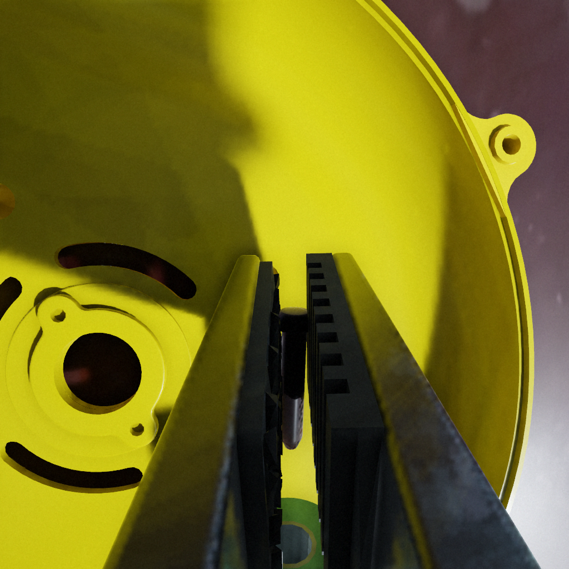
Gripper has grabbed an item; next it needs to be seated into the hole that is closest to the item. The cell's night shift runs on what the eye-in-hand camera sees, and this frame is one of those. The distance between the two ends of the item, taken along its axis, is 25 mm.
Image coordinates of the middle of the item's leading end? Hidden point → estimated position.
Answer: (290, 446)
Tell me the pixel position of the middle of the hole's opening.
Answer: (289, 543)
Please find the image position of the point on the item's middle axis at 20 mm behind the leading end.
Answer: (294, 336)
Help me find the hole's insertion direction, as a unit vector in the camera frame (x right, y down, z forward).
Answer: [-0.02, 0.95, 0.30]
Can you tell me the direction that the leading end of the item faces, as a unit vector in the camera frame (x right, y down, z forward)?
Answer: [-0.03, 0.98, 0.20]
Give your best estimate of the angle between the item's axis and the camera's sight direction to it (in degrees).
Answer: 58°
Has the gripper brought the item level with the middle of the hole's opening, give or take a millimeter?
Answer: No
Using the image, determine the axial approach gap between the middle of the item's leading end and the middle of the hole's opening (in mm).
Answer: 14.2 mm
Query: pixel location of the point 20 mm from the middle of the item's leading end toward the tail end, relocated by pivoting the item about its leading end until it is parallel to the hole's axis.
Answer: (294, 341)
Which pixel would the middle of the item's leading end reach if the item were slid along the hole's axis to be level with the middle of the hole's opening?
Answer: (288, 511)
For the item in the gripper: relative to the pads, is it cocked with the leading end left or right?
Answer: Left
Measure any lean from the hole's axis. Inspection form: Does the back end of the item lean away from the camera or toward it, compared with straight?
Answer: The back end leans 6° away from the camera.
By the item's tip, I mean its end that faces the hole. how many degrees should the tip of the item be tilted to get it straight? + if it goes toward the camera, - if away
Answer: -6°
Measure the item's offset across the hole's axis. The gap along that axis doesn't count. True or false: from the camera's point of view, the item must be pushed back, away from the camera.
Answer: False
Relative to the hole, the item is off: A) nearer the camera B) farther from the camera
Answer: B
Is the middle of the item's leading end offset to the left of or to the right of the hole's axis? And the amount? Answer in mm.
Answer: Left, 0.3 mm
